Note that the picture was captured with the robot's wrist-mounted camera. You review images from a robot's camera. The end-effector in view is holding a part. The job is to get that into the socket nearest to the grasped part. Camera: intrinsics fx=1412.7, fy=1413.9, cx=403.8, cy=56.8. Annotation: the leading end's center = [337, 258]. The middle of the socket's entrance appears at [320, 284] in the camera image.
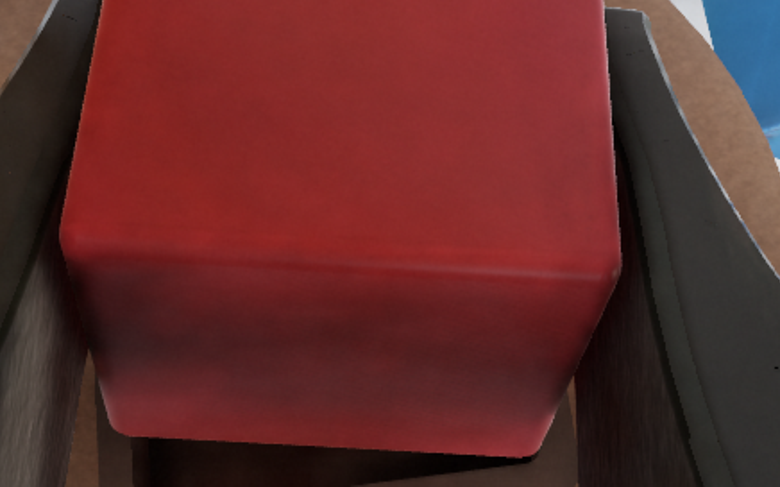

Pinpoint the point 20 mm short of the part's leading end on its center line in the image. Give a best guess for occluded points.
[345, 177]
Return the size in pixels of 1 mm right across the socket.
7.4
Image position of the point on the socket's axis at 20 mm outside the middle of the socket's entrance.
[312, 246]
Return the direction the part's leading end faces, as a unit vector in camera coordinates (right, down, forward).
[-0.08, 0.57, 0.81]
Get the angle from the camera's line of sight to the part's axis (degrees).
27
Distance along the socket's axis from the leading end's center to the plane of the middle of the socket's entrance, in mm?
Can't tell exactly when looking along the axis: about 12 to 32 mm. A side view would help.
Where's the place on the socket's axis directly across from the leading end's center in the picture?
[315, 257]
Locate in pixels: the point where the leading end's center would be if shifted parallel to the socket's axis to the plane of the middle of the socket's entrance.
[341, 286]
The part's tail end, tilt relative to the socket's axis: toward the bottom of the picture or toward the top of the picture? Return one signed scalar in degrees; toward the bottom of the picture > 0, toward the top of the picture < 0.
-13
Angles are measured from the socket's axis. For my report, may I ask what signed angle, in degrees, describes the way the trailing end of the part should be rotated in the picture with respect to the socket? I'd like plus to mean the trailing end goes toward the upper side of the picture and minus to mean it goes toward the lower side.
-13°
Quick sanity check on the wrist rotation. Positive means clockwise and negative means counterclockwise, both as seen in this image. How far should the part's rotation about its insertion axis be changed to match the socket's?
-9°
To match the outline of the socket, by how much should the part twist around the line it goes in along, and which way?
Anticlockwise, 9°.
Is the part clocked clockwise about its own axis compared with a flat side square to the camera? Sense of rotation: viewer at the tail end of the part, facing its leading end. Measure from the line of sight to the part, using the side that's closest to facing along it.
No
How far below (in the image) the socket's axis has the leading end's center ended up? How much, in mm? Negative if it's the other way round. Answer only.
+0.1
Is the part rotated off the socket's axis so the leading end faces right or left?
Left
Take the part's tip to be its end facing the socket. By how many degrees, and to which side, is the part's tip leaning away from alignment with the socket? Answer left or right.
4 degrees, left
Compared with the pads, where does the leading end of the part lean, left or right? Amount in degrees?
0 degrees
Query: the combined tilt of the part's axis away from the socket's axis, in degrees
14
